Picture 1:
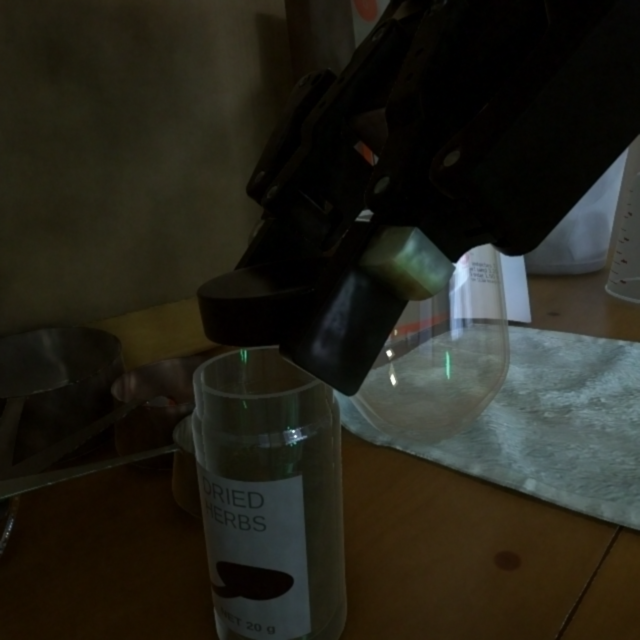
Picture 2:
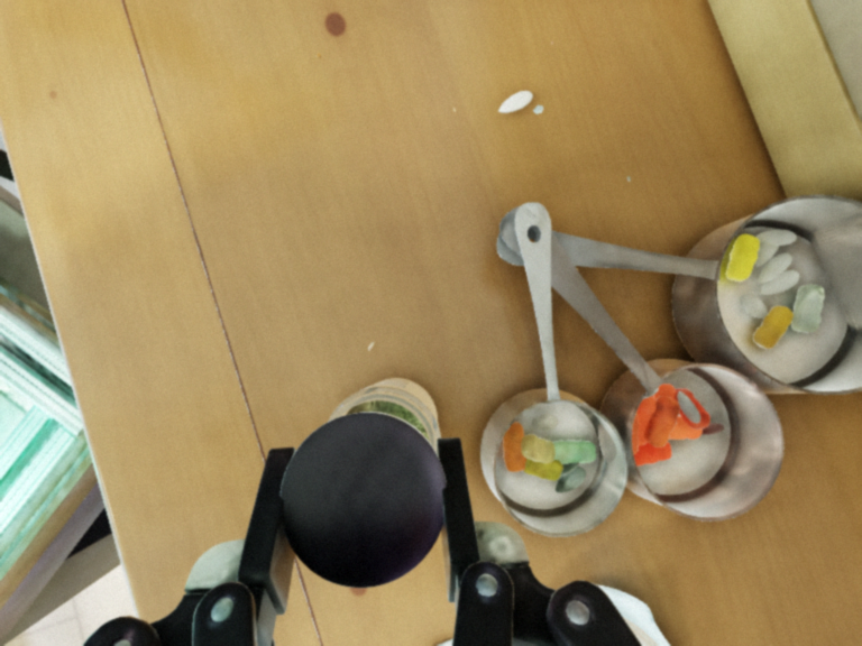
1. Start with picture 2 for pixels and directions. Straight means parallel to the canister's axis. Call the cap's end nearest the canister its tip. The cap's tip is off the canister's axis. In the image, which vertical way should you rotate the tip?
Up
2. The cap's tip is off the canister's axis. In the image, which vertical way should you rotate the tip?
Up
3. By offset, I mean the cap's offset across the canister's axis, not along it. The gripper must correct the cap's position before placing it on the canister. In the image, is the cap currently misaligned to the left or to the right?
To the left
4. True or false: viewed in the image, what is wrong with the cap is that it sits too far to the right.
False
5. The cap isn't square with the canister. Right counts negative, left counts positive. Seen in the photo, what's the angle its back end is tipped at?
-2°
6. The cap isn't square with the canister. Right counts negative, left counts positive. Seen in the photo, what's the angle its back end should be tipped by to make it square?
2°
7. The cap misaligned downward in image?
Yes
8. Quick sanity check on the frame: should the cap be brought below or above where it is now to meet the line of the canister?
Above
